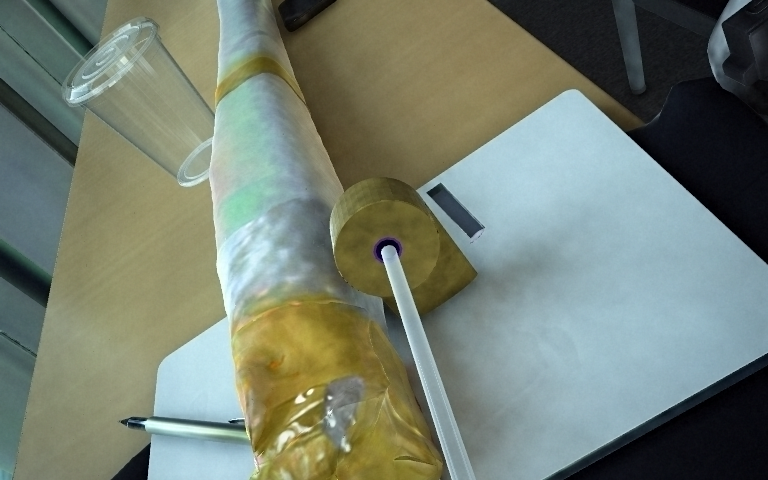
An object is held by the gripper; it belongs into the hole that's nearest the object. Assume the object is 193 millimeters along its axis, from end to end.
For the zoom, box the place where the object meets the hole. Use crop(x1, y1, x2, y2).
crop(350, 200, 470, 320)
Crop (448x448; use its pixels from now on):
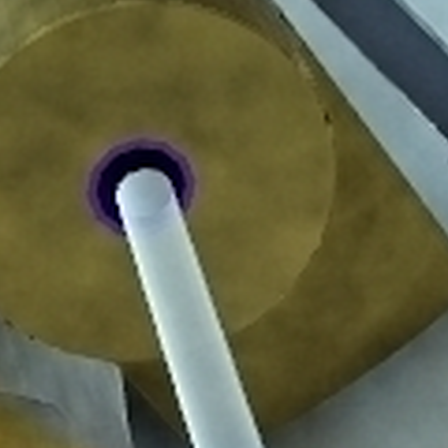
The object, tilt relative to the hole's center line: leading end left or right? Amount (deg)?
0°
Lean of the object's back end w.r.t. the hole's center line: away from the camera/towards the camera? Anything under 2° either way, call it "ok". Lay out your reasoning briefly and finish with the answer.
If it were straight, the object would be seen about 27° from end-on
It's seen about 34° from end-on
Its back end leans 34 - 27 = 7° away from the camera, so its leading end points towards the camera
Answer: away
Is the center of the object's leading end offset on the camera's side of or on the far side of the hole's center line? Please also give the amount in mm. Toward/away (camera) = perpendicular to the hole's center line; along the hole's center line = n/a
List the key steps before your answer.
Leading end at [144, 193], hole at [141, 188]
Gap along the axis ≈ 8.4 mm
Pushed straight in, it lands at [133, 159]
Its miss has a component of 30.4 px towards the camera
Scale that way ≈ 8.41 px/mm
Offset = 30.4 / 8.41 = 3.6 mm
Answer: 3.6 mm to the camera's side
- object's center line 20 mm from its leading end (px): [180, 302]
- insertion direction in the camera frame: [-0.13, -0.42, 0.90]
